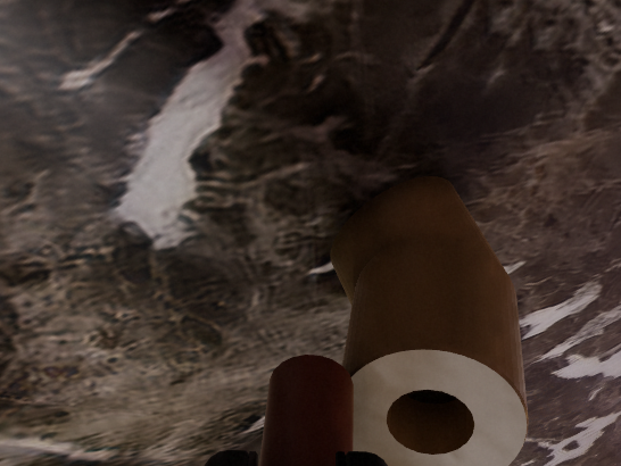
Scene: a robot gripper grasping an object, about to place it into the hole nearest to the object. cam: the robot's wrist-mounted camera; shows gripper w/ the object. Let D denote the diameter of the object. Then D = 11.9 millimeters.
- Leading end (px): (311, 380)
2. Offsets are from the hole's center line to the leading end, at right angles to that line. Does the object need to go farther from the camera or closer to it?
Farther from the camera, by 7 mm.
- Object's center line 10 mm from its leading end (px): (308, 434)
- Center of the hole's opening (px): (430, 422)
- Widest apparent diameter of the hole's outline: 88 px
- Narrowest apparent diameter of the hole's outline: 64 px
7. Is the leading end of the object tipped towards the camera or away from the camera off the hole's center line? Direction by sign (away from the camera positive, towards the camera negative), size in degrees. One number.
-1
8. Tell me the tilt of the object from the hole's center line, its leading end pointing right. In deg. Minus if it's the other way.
-6
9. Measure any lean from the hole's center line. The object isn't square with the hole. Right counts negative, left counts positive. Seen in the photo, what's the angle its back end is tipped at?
-6°
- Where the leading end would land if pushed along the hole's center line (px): (314, 367)
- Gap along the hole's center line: 0.3 cm
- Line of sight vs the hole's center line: 45 degrees
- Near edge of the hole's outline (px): (435, 390)
